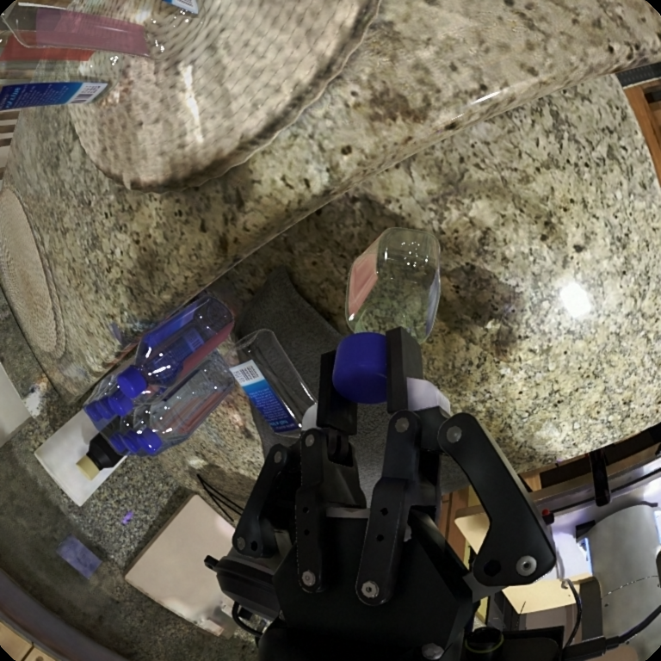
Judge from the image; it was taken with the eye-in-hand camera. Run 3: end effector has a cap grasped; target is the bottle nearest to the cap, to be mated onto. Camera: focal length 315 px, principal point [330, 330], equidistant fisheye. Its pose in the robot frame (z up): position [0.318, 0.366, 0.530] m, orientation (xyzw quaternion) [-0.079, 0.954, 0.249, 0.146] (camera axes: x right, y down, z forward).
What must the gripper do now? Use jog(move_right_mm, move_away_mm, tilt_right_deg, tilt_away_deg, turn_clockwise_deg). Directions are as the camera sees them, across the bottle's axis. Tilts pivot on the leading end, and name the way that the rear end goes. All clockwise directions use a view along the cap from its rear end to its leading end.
jog(-0.2, 1.9, -13, -17, 0)

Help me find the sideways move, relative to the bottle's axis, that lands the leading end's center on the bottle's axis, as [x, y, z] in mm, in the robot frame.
[0.5, 1.8, 0.0]

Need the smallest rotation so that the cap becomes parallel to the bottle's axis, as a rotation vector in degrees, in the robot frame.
[19, 10, 0]

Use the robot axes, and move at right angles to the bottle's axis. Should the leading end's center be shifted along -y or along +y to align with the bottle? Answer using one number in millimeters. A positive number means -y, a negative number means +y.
-2
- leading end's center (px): [370, 354]
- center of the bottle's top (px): [377, 335]
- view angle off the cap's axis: 52°
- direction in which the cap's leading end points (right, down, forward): [0.17, -0.73, 0.66]
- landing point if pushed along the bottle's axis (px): [379, 332]
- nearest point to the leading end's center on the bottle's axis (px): [368, 357]
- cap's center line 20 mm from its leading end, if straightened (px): [359, 378]
